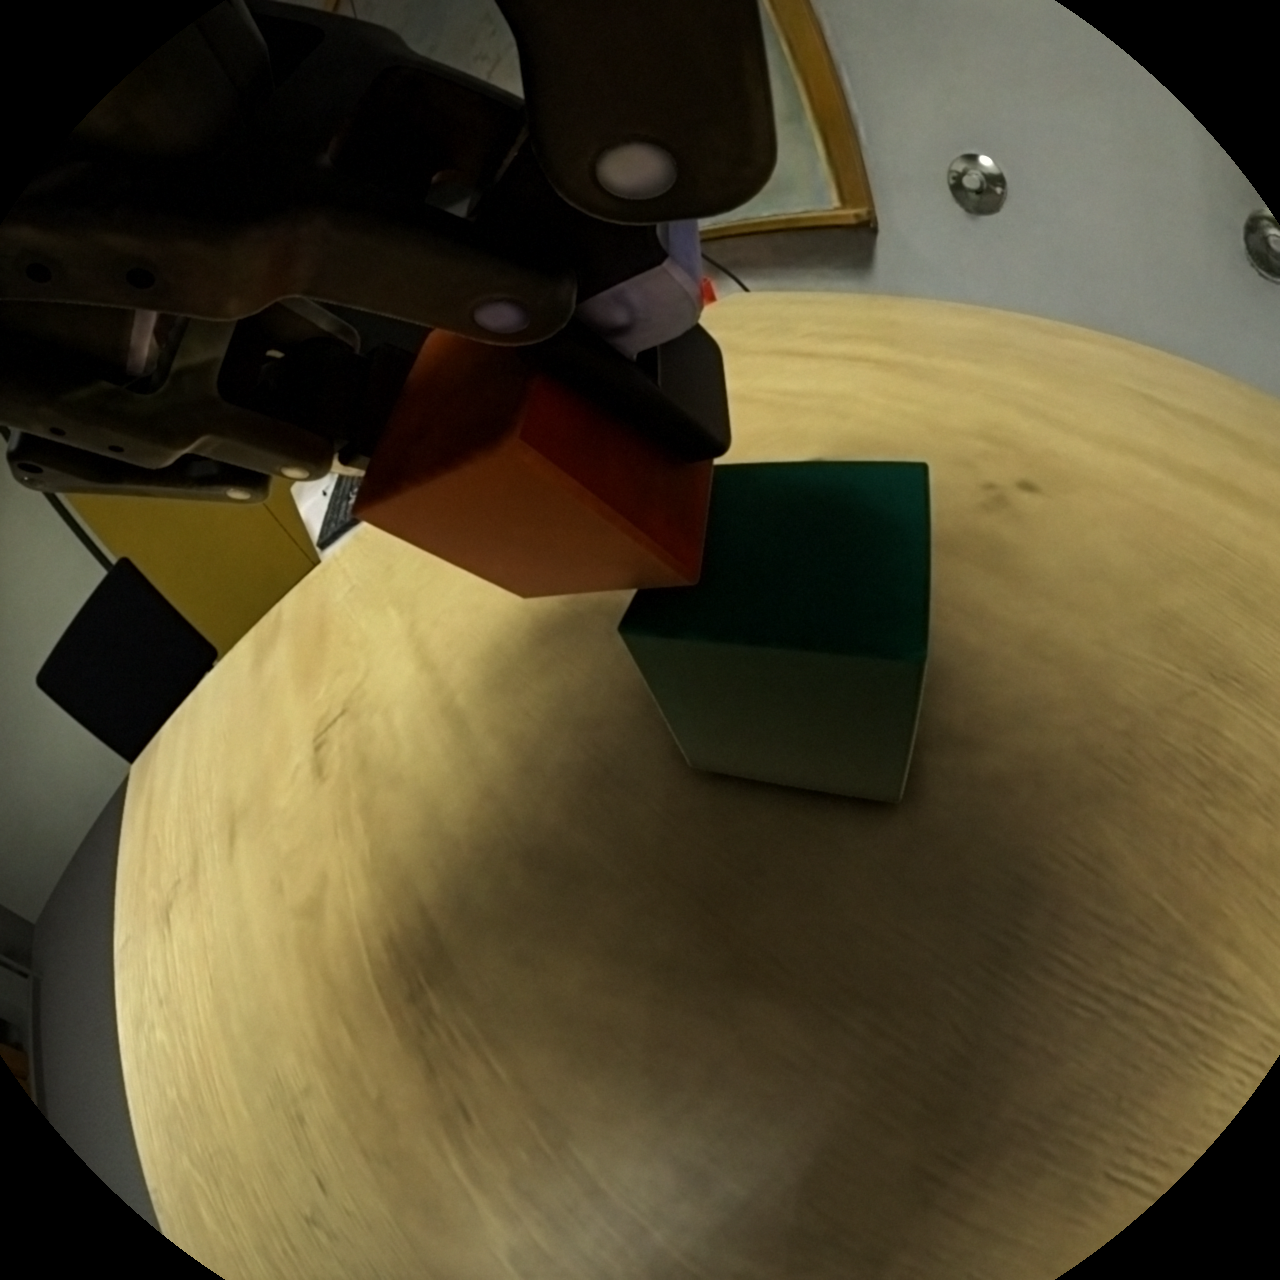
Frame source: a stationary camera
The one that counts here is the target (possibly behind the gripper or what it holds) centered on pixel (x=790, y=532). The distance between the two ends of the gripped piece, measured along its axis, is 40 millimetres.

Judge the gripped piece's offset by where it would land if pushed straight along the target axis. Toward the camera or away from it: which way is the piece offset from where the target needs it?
Away
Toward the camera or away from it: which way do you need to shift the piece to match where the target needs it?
Toward
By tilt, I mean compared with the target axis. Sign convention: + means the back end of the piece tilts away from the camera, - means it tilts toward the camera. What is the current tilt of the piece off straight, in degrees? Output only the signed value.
-18
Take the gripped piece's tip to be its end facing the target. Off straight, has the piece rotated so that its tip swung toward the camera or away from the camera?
Away from the camera
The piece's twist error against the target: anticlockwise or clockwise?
The twist error is anticlockwise.
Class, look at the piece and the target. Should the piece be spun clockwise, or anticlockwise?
clockwise
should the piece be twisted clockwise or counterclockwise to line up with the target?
clockwise
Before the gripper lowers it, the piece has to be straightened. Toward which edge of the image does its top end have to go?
Right
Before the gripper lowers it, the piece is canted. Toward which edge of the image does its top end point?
Left
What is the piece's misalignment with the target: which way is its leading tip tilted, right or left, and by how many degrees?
Right, 17 degrees
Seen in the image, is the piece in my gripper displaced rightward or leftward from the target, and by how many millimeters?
Leftward, 27.2 mm
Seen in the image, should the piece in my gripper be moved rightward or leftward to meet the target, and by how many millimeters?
Rightward, 27.2 mm
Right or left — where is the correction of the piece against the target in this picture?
Right
